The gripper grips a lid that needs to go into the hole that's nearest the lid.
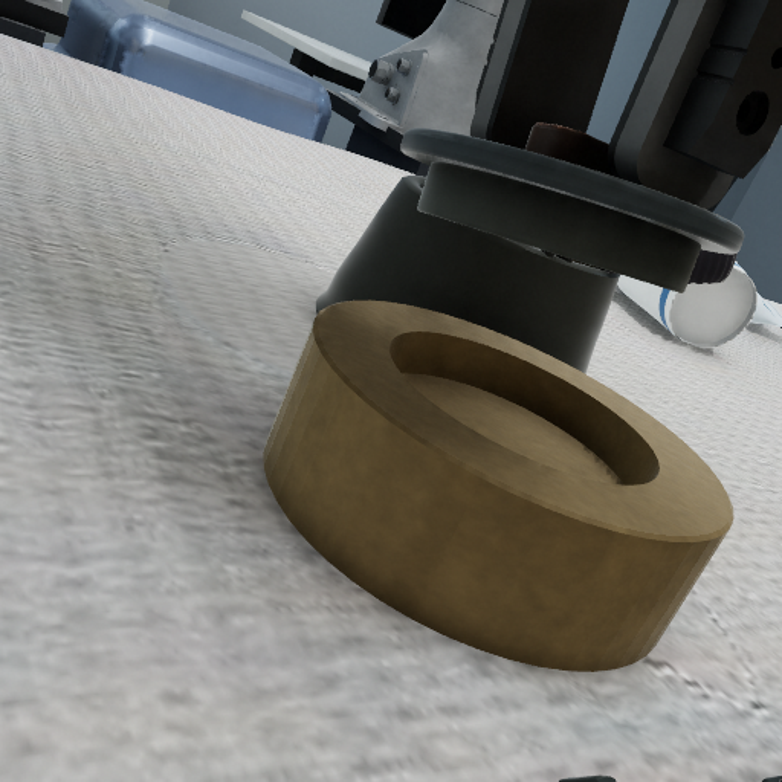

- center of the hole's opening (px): (524, 400)
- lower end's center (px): (547, 251)
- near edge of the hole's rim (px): (505, 447)
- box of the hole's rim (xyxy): [389, 331, 659, 484]
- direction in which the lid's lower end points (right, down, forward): [-0.29, 0.93, 0.20]
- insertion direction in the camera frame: [-0.38, 0.86, 0.34]
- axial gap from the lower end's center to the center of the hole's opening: 36.9 mm
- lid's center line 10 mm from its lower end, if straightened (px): (572, 199)
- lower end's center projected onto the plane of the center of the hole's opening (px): (463, 426)
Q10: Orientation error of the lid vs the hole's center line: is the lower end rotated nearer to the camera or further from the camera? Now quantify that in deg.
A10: 7.6° nearer
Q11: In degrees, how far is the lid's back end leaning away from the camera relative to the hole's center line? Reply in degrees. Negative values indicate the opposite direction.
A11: 7.6
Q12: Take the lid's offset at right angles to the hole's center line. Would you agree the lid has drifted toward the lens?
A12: Yes
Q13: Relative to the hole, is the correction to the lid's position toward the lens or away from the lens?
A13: Away from the lens
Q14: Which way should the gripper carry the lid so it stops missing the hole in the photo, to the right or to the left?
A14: It should carry it to the right.
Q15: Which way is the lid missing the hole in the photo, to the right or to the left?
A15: It's missing it to the left.
